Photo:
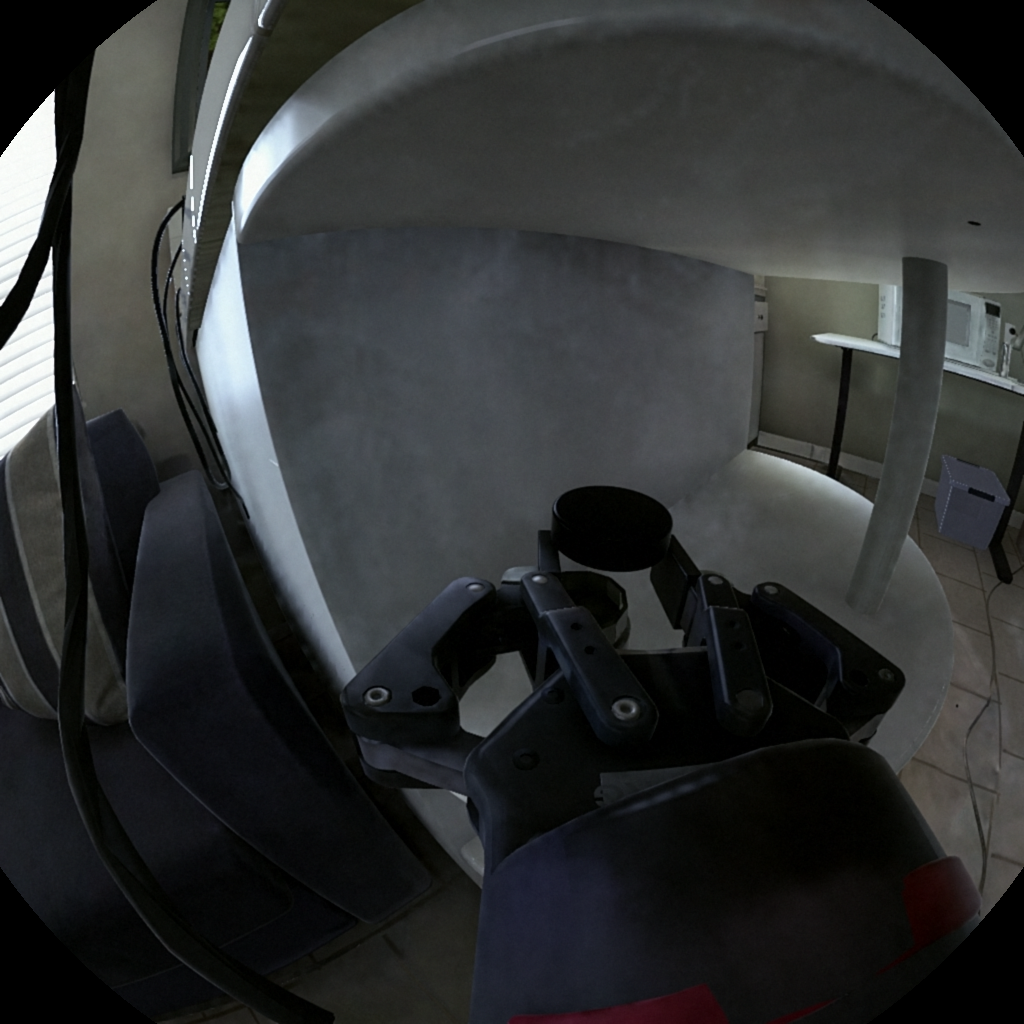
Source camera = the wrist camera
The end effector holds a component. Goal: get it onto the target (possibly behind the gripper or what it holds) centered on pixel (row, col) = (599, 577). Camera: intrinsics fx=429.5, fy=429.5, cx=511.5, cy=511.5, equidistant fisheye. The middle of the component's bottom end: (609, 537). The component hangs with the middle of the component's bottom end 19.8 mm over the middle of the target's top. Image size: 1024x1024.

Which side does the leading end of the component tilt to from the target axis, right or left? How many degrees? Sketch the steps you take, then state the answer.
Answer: Leading end at (609, 537)
10 mm back along its center line: (613, 514)
If it were straight, that would be at (610, 514)
The difference has a component of 3.0 px right
At about 2.69 px/mm, that's 3.0 / 2.69 = 1.1 mm
Its rear end leans asin(1.1 / 10) = 6° that way, so its leading end points left
Final answer: 6 deg left

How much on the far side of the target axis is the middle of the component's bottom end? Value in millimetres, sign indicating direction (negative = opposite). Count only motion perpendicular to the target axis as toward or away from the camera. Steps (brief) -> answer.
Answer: Leading end at (609, 537), target at (577, 599)
Gap along the axis ≈ 19.8 mm
Pushed straight on, it lands at (608, 580)
Its miss has a component of 19.9 px farther from the camera
Scale that way ≈ 1.55 px/mm
Offset = 19.9 / 1.55 = 12.8 mm
Final answer: 12.8
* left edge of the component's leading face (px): (550, 532)
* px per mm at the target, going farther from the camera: 1.6
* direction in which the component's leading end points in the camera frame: [-0.02, 0.88, 0.47]
